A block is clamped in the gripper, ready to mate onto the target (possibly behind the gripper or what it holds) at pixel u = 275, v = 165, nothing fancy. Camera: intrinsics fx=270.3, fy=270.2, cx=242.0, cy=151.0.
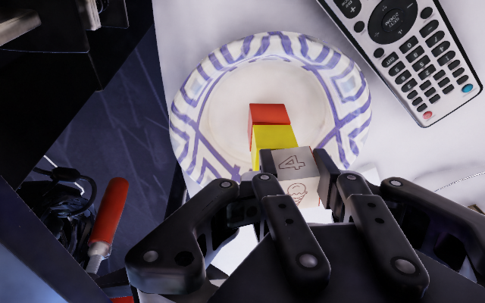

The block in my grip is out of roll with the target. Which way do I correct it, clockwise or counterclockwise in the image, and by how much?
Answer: Clockwise, by 9.0°.
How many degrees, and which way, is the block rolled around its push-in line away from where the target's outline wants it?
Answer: 9.0° counterclockwise.
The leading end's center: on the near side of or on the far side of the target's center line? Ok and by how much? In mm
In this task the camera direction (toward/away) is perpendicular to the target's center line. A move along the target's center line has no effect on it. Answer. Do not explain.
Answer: 0 mm
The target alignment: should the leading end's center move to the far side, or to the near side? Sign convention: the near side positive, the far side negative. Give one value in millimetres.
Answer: 0
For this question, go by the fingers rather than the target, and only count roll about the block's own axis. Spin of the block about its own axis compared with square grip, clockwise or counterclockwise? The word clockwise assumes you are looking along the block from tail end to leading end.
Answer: Counterclockwise
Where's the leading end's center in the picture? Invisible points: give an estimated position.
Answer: (287, 163)
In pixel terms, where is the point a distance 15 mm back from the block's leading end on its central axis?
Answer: (291, 179)
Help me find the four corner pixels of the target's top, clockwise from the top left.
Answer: (256, 149), (299, 148), (293, 179), (254, 180)
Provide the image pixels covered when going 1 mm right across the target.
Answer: 1.4
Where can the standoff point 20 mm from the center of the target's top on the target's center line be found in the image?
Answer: (280, 185)
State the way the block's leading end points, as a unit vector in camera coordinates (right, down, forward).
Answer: [-0.04, -0.63, 0.78]
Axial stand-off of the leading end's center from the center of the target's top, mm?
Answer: 2 mm
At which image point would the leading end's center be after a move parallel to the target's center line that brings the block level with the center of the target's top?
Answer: (287, 161)
